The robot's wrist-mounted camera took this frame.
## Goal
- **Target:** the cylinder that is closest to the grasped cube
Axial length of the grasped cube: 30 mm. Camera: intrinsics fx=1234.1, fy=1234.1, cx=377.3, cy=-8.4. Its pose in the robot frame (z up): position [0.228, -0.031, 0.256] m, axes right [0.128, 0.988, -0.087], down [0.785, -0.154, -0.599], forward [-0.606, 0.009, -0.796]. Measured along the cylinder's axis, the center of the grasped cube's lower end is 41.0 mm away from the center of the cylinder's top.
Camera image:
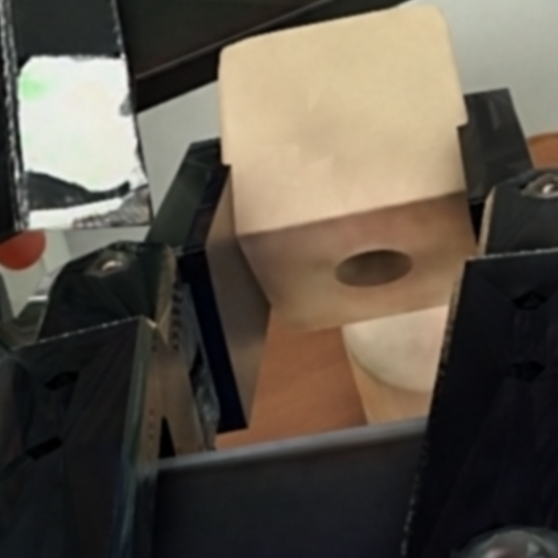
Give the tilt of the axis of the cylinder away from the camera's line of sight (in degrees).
23°
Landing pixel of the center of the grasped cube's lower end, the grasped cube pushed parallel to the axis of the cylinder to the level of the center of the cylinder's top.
(400,335)
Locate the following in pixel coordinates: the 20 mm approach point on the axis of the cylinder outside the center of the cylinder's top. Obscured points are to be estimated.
(416,253)
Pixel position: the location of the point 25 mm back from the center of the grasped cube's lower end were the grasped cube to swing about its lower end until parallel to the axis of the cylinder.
(361,132)
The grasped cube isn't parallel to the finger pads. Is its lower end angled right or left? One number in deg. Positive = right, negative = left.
0
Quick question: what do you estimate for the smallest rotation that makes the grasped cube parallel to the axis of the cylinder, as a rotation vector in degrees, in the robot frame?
[-4, 1, 0]
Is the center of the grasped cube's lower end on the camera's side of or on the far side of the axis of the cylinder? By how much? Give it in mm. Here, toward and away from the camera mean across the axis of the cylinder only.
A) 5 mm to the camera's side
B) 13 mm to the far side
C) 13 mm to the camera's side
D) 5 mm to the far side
A
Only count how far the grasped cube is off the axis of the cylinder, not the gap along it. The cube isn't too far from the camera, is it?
No, it isn't.
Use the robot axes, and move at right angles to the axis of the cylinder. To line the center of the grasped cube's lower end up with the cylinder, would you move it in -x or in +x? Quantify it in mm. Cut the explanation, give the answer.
-x, 5 mm
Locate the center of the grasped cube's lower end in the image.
(379,223)
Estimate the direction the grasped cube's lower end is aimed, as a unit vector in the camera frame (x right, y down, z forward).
[0.16, 0.60, 0.78]
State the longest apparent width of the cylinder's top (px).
173 px
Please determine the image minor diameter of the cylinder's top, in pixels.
164 px
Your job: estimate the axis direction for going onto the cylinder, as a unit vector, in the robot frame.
[0.00, 0.00, -1.00]
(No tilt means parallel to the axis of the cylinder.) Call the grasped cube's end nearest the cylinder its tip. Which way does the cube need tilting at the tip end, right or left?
Left
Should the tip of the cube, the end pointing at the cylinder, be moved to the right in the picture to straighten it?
No
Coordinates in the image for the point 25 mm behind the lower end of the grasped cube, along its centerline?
(347,131)
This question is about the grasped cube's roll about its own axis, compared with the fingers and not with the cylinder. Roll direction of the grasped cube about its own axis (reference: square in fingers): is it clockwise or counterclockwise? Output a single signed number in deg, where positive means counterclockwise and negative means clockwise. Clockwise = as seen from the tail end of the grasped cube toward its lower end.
+1
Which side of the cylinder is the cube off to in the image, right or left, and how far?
Left, 5 mm
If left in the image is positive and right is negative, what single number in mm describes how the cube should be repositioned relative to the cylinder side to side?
-5 mm
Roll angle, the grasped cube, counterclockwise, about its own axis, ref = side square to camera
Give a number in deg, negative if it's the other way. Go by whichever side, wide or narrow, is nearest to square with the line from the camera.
-10
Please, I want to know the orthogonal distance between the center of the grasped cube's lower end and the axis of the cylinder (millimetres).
6 mm
